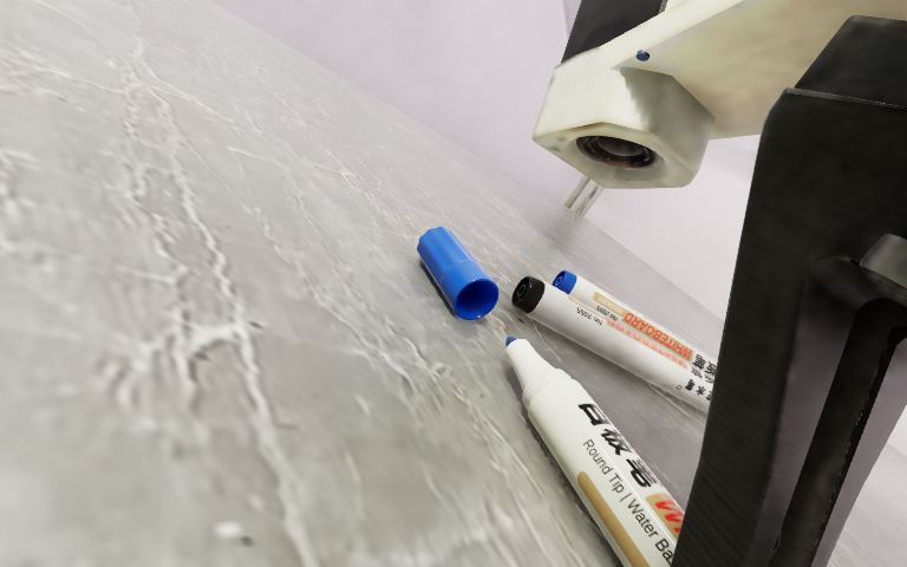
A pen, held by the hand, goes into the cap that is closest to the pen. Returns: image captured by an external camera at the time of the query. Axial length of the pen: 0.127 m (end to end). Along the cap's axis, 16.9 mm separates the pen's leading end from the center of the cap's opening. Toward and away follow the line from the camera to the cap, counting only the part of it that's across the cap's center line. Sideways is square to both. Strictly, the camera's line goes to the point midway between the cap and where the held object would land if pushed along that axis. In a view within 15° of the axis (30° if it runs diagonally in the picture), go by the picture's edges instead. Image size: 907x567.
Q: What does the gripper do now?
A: It's lined up and straight, so push it straight in.
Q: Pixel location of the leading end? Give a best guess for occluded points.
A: [508, 337]
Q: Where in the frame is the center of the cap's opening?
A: [476, 300]
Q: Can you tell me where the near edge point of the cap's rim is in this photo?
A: [466, 286]
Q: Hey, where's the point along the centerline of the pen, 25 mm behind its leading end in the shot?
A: [557, 405]
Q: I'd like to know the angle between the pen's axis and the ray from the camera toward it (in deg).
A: 47
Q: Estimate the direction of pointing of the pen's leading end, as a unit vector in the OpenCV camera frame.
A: [-0.35, -0.52, 0.78]
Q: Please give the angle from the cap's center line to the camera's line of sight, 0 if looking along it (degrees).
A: 43
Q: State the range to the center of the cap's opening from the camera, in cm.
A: 14.5 cm
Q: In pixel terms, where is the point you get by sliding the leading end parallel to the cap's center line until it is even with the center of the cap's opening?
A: [481, 301]
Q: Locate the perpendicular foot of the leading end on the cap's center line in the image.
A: [503, 336]
